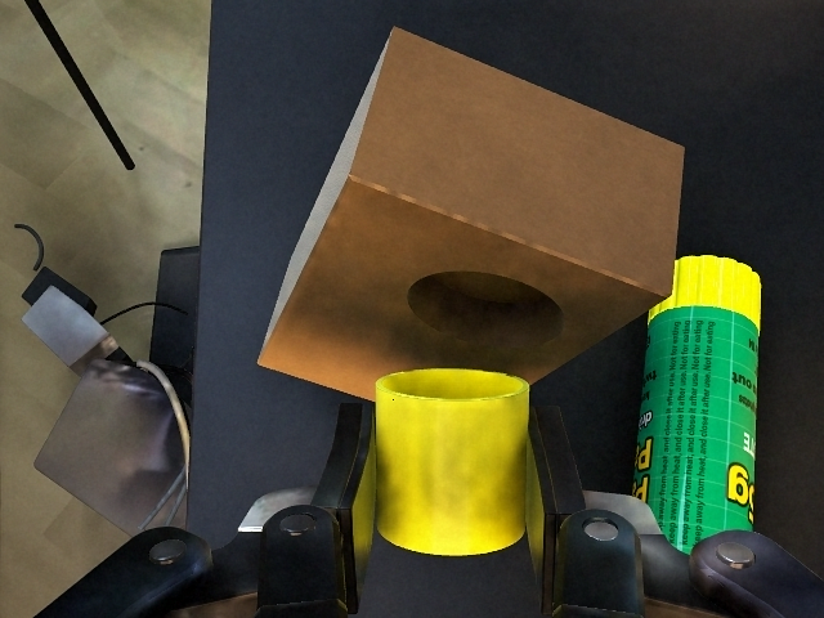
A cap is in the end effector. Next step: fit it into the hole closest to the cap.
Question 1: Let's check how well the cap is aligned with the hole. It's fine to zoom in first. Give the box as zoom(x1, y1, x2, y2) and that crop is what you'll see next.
zoom(270, 160, 650, 540)
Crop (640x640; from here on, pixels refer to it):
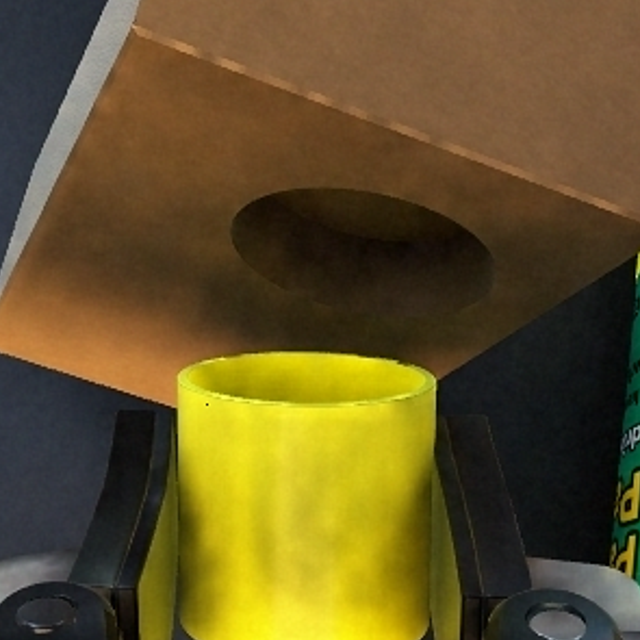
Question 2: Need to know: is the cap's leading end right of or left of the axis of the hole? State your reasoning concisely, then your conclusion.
Leading end at (306,375), hole at (361,257)
Gap along the axis ≈ 17.4 mm
Pushed straight in, it lands at (333,245)
Its miss has a component of 30.0 px left
Scale that way ≈ 8.19 px/mm
Offset = 30.0 / 8.19 = 3.7 mm
So: Left
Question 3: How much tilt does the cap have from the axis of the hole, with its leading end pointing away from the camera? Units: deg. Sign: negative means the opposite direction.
-34
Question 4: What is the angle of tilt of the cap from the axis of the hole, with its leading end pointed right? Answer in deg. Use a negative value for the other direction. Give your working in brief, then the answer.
Leading end at (306,375)
20 mm back along its center line: (304,541)
If it were straight, that would be at (272,541)
The difference has a component of 31.9 px right
At about 8.77 px/mm, that's 31.9 / 8.77 = 3.6 mm
Its back end leans asin(3.6 / 20) = 10° that way, so its leading end points left
So: -10
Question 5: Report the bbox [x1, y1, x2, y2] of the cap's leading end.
[177, 351, 436, 405]
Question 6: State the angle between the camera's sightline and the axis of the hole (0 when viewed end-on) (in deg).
63°
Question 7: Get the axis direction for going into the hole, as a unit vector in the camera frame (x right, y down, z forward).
[0.21, -0.88, 0.43]
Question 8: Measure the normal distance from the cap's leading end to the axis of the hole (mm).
4.0 mm
